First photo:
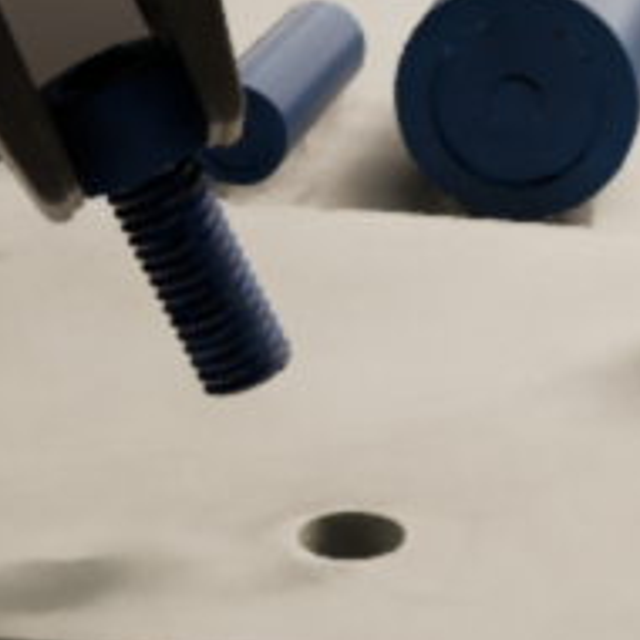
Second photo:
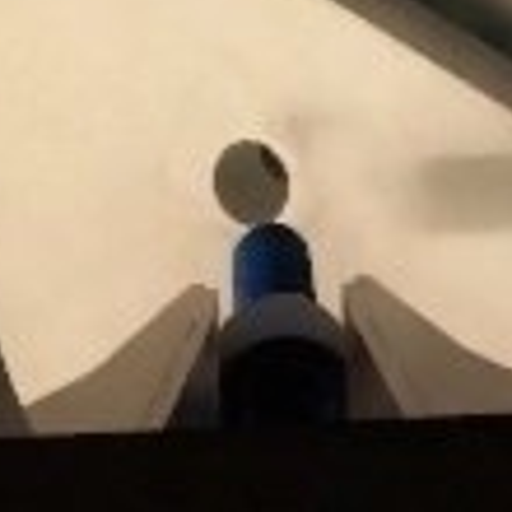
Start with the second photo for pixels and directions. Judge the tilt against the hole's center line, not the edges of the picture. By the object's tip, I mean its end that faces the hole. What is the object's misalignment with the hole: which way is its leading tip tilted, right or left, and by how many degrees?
Left, 24 degrees
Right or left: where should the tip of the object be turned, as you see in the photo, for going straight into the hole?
right
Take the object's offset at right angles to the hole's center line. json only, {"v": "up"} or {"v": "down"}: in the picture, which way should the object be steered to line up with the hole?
{"v": "up"}
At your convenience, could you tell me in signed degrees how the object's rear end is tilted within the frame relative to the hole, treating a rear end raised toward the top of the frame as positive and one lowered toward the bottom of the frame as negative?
-4°
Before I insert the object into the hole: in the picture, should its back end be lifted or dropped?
Lifted
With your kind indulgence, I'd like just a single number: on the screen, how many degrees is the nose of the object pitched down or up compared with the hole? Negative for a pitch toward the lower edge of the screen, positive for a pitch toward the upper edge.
+4°
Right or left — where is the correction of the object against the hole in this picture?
Left
